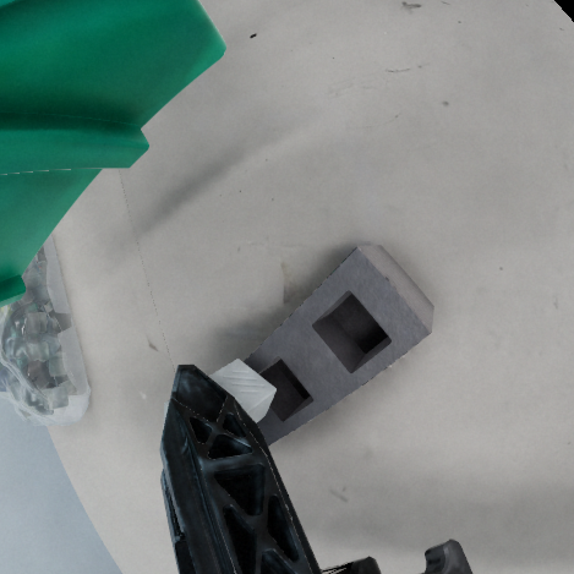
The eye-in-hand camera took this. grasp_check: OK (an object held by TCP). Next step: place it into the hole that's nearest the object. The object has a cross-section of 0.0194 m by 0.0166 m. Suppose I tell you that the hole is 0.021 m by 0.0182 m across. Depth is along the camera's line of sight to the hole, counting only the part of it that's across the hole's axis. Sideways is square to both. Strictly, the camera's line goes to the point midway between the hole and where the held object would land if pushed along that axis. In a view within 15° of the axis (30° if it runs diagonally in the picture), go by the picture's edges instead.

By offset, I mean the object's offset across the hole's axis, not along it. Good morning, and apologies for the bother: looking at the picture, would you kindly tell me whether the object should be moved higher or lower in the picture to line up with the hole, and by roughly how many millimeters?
Lower, by 7.4 mm
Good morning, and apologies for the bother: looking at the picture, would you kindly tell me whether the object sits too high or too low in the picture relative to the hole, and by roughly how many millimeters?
Too high, by 7.4 mm
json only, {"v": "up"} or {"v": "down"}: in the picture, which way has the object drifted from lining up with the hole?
{"v": "up"}
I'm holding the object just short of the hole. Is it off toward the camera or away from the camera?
It's off away from the camera.
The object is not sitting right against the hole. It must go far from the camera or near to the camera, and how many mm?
Near to the camera, by 6.8 mm.
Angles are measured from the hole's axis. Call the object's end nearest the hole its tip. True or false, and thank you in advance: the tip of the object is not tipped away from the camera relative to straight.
True
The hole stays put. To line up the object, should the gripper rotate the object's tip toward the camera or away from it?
Rotate the tip 11° away from the camera.
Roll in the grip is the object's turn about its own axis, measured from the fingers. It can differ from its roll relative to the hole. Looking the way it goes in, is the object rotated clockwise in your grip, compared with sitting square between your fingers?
No
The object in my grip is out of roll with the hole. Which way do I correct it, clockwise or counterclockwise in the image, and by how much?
Clockwise, by 20°.
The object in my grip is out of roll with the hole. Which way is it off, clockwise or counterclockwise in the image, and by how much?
Counterclockwise, by 20°.
